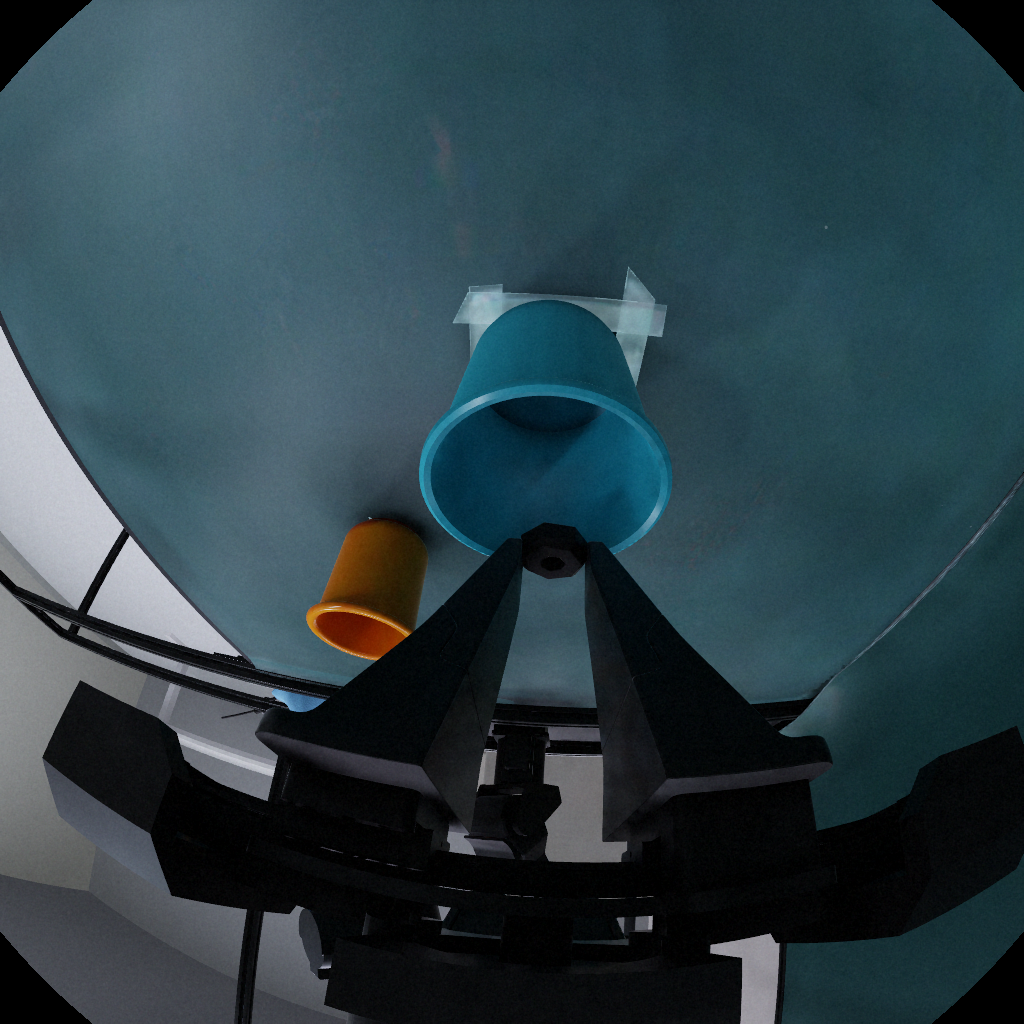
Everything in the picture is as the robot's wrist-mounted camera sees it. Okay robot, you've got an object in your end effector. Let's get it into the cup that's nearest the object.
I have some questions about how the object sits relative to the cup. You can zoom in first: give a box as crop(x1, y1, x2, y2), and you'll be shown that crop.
crop(350, 340, 740, 730)
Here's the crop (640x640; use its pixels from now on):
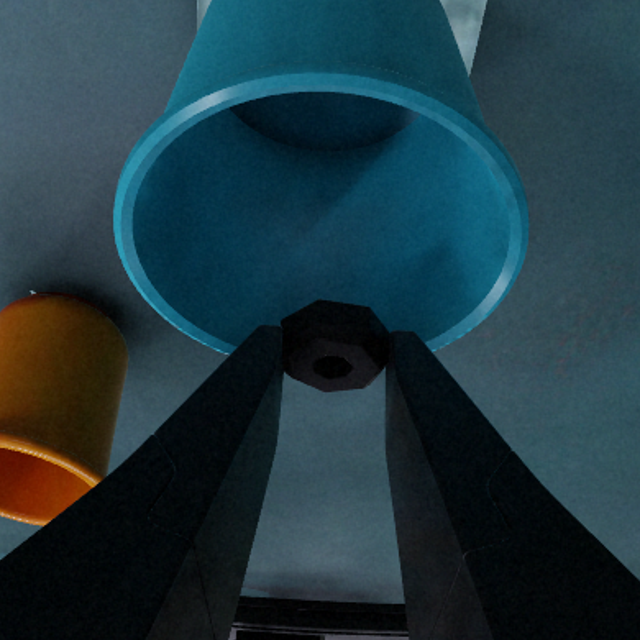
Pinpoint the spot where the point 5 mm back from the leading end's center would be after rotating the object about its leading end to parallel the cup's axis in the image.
[334, 357]
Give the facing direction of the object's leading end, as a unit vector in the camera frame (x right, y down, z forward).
[0.12, -0.75, 0.66]
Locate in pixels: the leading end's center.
[335, 333]
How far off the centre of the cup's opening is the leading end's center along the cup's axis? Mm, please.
8.1 mm
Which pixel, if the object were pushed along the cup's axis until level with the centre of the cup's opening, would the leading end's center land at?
[336, 296]
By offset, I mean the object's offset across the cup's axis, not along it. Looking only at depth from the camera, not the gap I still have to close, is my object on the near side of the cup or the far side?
It's on the far side.
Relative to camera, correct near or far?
Near
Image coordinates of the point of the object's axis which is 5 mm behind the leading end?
[333, 357]
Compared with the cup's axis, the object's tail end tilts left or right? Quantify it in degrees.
2° left
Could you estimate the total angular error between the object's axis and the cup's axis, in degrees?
2
